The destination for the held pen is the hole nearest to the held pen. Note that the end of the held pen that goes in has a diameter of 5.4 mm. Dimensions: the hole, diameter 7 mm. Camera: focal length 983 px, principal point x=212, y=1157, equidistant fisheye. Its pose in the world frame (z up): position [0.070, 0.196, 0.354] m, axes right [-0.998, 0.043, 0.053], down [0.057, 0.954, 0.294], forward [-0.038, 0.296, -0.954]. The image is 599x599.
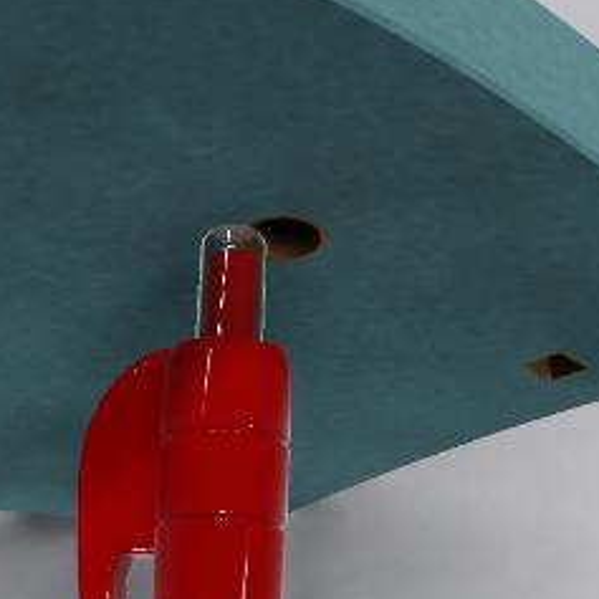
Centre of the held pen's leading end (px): x=234, y=230
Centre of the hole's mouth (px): x=280, y=239
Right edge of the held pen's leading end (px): x=266, y=231
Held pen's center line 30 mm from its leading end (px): x=220, y=551
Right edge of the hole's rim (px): x=321, y=238
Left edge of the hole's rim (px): x=239, y=241
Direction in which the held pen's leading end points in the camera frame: [0.04, -0.87, -0.50]
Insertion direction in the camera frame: [-0.05, -0.95, -0.30]
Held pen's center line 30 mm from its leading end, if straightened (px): x=256, y=535
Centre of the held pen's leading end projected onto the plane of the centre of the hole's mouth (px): x=233, y=217
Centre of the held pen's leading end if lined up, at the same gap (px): x=281, y=252

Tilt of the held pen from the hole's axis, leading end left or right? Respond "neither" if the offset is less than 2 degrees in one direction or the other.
Right

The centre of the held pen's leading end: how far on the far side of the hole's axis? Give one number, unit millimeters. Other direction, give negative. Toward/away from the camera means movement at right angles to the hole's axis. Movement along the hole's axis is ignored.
-4.0

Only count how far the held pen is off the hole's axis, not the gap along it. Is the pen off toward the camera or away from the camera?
toward the camera

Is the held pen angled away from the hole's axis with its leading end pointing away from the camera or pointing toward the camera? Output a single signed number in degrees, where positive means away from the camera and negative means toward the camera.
-12

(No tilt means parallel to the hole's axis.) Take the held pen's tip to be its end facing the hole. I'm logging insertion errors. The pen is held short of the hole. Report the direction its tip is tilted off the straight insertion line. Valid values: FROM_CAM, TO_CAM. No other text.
TO_CAM

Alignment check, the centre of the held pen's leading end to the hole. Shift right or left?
Right

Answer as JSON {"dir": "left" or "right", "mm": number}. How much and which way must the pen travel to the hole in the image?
{"dir": "right", "mm": 3.7}

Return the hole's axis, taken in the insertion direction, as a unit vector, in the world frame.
[0.01, -1.00, 0.00]

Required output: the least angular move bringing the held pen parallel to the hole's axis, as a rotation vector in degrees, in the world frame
[13, 0, 4]

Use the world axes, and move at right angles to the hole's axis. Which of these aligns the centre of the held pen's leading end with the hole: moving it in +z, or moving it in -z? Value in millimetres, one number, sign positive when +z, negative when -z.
-3.4
